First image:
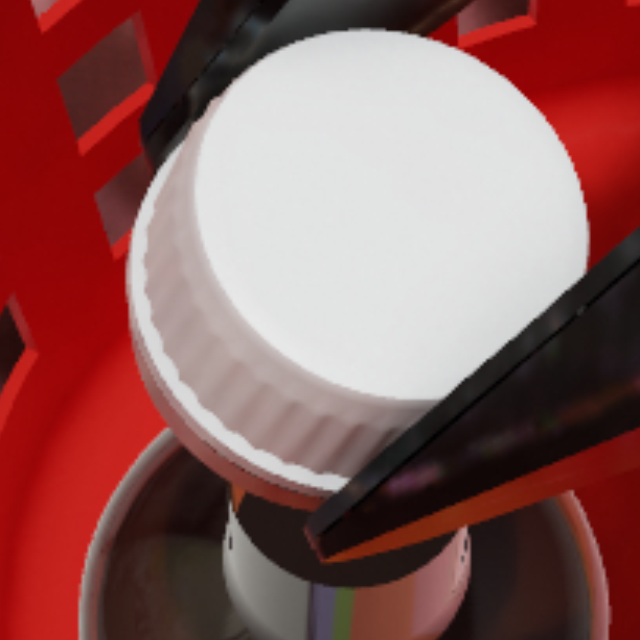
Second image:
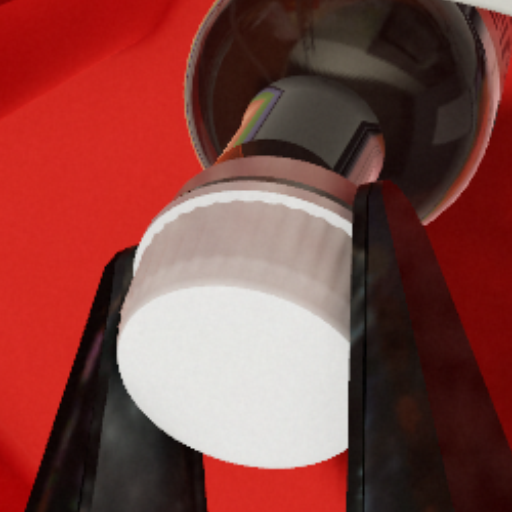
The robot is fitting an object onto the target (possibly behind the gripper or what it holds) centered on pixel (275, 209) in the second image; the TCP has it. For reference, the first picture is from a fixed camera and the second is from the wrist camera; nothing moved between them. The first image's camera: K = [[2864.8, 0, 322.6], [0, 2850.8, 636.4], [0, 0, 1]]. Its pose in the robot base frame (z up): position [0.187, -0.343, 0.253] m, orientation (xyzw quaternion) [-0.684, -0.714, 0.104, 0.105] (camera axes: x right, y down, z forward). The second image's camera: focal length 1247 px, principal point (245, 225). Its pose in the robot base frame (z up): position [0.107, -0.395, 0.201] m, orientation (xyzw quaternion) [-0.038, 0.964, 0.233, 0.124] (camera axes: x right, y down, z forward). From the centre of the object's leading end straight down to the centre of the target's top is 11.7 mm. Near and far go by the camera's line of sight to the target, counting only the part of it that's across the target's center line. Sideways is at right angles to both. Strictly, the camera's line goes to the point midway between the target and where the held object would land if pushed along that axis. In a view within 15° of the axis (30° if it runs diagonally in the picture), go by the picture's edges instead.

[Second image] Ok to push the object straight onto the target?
No. Swing the object's tail end 7 degrees left and 12 degrees closer to the camera, pivoting on its leading end. Move the object 2.5 mm left and 3.2 mm farther from the camera. Then slide it straight on.

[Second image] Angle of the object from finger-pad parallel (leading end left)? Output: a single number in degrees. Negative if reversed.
-1
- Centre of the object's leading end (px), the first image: (320, 332)
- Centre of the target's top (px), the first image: (350, 469)
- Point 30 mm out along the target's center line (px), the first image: (361, 251)
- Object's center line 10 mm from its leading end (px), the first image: (368, 254)
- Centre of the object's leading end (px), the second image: (283, 252)
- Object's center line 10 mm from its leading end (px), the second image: (258, 335)
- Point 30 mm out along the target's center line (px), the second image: (179, 383)
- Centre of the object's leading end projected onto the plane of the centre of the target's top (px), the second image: (312, 195)
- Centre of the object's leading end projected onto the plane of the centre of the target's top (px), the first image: (318, 411)

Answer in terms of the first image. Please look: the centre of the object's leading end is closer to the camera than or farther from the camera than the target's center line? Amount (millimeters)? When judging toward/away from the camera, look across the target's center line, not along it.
3.5 mm farther

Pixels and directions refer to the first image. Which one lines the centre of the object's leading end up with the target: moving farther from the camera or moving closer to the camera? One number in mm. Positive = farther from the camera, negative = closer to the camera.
-3.5

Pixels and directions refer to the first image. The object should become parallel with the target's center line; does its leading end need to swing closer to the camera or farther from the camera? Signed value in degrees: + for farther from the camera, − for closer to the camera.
1
